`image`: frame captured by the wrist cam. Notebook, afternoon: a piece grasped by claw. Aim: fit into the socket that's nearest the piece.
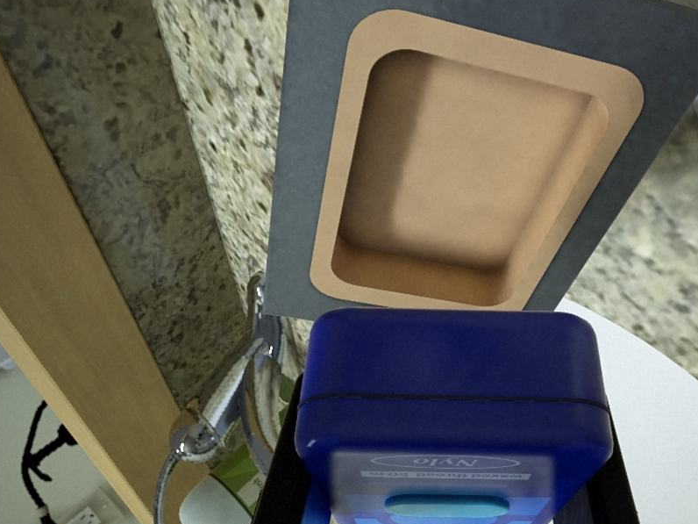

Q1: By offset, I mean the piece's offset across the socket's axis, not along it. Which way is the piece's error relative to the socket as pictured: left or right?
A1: Left
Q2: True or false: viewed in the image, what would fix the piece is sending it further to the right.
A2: True
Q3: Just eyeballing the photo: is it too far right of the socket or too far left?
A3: It's too far left.
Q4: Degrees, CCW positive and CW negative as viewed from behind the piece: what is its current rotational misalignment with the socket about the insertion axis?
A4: 13°
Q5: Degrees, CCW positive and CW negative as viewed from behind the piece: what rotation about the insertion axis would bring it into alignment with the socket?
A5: -13°
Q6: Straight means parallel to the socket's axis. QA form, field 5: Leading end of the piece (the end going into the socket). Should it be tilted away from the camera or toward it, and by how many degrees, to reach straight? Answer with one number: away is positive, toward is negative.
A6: 9°
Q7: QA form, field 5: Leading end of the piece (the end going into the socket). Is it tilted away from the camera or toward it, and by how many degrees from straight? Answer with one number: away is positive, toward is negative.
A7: -9°
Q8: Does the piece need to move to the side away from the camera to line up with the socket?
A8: No
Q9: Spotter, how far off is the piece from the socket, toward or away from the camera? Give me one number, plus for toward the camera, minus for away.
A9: -6 mm
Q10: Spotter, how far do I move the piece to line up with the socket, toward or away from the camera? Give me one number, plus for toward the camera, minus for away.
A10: +6 mm
